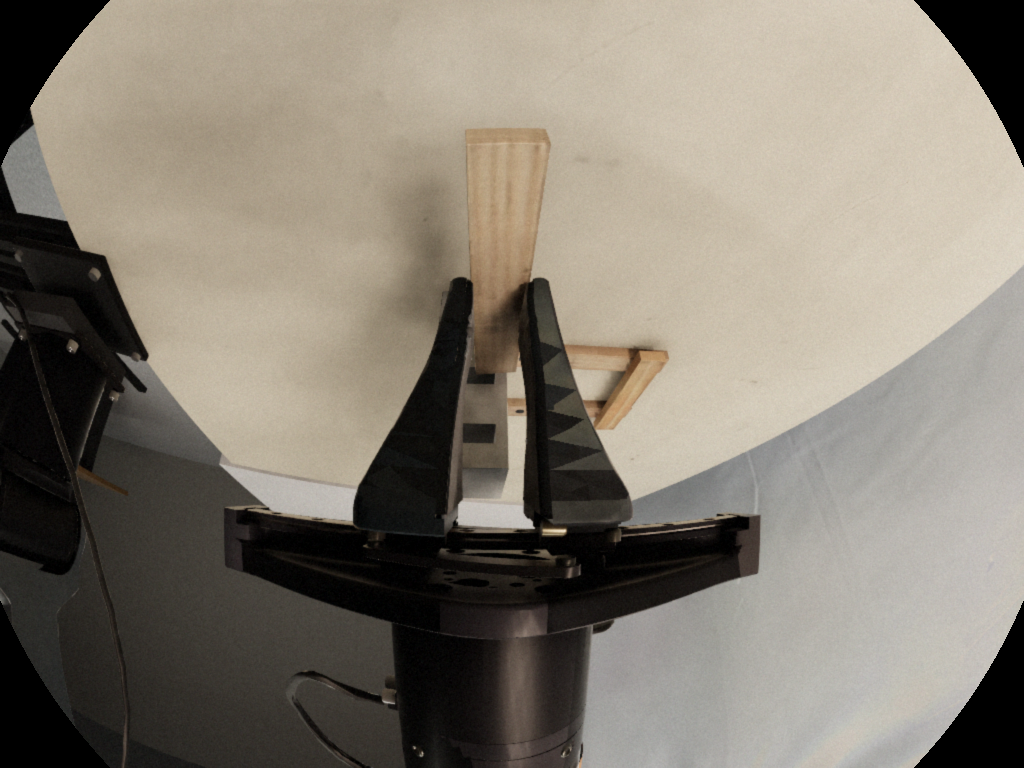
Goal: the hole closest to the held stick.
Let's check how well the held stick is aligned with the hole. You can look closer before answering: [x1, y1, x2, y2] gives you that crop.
[410, 250, 590, 430]
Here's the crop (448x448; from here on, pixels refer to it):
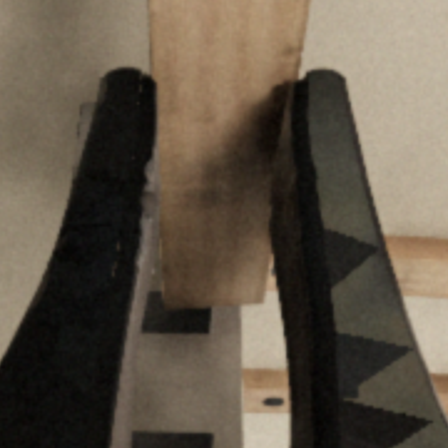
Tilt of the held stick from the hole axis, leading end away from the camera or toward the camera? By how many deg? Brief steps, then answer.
If it were straight, the held stick would be seen about 32° from end-on
It's seen about 27° from end-on
Its rear end leans 32 - 27 = 5° toward the camera, so its leading end points away from the camera
Answer: 5 degrees away
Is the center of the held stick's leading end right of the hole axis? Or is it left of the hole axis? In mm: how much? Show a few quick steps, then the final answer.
Leading end at (212, 289), hole at (160, 311)
Gap along the axis ≈ 3.4 mm
Pushed straight in, it lands at (211, 300)
Its miss has a component of 51.1 px right
Scale that way ≈ 5.59 px/mm
Offset = 51.1 / 5.59 = 9.1 mm
Answer: 9.1 mm right
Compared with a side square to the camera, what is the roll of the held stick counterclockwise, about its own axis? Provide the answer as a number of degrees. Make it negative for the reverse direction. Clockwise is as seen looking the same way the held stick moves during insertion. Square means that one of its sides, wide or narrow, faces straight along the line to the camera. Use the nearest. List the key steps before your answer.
Across its leading end, its midline runs from (162, 293) to (262, 286)
Square to the camera, that would run from (162, 287) to (262, 292)
So it's rolled about 7° counterclockwise
Answer: 7
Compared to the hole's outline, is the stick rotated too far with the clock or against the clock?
against
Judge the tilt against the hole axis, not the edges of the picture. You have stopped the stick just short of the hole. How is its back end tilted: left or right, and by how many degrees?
Left, 2°
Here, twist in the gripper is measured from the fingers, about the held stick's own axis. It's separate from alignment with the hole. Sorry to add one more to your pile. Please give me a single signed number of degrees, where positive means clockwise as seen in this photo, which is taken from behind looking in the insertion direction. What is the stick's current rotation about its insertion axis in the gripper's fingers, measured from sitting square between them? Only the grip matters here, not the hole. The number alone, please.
-6
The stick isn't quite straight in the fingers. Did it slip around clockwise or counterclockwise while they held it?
It slipped around counterclockwise, 6 degrees.
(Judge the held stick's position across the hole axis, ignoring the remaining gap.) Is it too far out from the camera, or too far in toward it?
Too far out from the camera, 3.0 mm.
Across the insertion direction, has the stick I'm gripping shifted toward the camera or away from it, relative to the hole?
It has shifted away from the camera.
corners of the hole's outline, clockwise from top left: (107, 289), (213, 292), (213, 334), (105, 331)
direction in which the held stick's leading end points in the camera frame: [-0.06, 0.41, 0.91]
